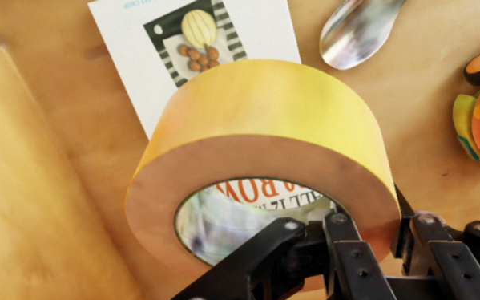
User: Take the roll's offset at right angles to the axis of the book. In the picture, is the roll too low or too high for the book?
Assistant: It's too low in the picture.

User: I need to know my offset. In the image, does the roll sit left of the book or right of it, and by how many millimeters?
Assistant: Right of it, 22.1 mm

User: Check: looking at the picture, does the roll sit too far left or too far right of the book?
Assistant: Too far right

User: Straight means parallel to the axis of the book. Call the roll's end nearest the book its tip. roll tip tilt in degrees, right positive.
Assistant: 6

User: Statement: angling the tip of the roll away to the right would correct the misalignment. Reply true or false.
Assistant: false

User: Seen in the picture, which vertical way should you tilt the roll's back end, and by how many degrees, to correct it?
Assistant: Up, 25°
